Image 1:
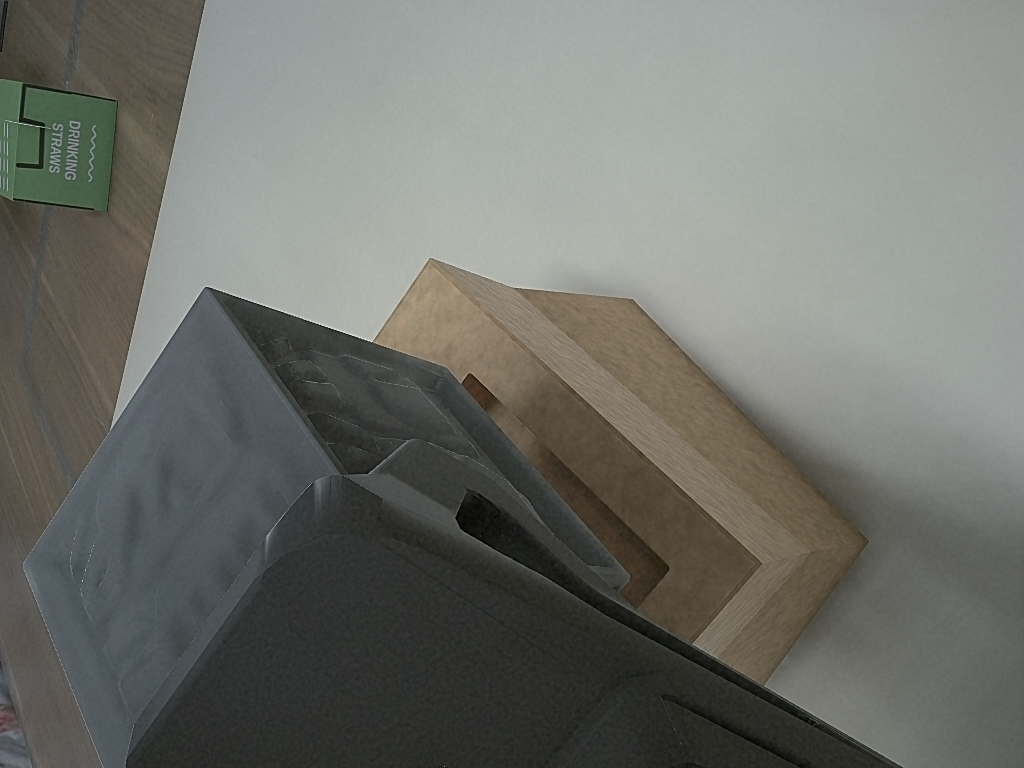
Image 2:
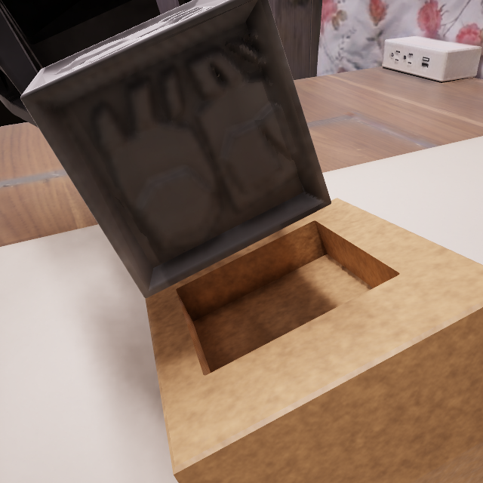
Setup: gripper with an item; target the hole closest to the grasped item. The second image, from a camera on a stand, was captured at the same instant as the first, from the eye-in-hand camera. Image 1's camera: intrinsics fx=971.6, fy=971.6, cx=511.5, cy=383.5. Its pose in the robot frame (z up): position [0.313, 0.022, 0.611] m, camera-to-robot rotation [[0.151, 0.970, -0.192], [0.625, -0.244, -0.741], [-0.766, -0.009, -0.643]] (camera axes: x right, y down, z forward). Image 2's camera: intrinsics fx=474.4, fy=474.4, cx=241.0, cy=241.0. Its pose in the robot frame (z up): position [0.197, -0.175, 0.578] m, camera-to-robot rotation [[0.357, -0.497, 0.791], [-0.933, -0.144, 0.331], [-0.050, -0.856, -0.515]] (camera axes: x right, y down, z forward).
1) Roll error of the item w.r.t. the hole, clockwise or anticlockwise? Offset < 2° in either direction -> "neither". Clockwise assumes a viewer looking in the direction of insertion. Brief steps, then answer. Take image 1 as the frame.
Across its leading end, its midline runs from (352, 686) to (531, 462)
Matched to the hole, that would run from (353, 687) to (530, 461)
So it's rolled about 1° clockwise
Answer: neither
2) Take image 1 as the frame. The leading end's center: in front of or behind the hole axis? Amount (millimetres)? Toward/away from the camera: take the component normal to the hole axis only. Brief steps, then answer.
Image 1: leading end at (438, 578), hole at (478, 572)
Image 2: leading end at (215, 213), hole at (270, 282)
Let g be the gap along the axis, d the offset away from image 1's camera, and s the offset downward in image 1
s ≈ 0.1 mm
In image 1 it looks 7.0 mm out along the axis: 0.53 g + 0.85 d = 7.0
In image 2 it looks 25.7 mm out along the axis: 0.89 g - 0.24 d + 0.39 s = 25.7
Solving: g = 26.6 mm, d = -8.3 mm
Answer: 8.3 mm in front
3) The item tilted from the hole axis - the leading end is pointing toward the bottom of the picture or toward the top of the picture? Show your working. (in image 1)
Leading end at (438, 578)
50 mm back along its center line: (199, 563)
If it were straight, that would be at (220, 608)
The difference has a component of 48.0 px toward the top of the picture
At about 7.79 px/mm, that's 48.0 / 7.79 = 6.2 mm
Its back end leans asin(6.2 / 50) = 7° that way, so its leading end points toward the bottom of the picture
Answer: Down
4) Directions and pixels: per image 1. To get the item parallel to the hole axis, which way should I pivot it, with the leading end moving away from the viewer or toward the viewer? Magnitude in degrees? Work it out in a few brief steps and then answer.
If it were straight, the item would be seen about 34° from end-on
It's seen about 39° from end-on
Its back end leans 39 - 34 = 5° away from the viewer, so its leading end points toward the viewer
Answer: 5° away
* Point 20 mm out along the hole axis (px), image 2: (246, 227)
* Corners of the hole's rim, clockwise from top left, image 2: (175, 289), (314, 220), (400, 273), (203, 376)
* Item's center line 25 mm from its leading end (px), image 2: (180, 139)
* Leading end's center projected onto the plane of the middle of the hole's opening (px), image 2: (247, 285)
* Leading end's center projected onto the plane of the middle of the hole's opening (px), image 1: (514, 567)
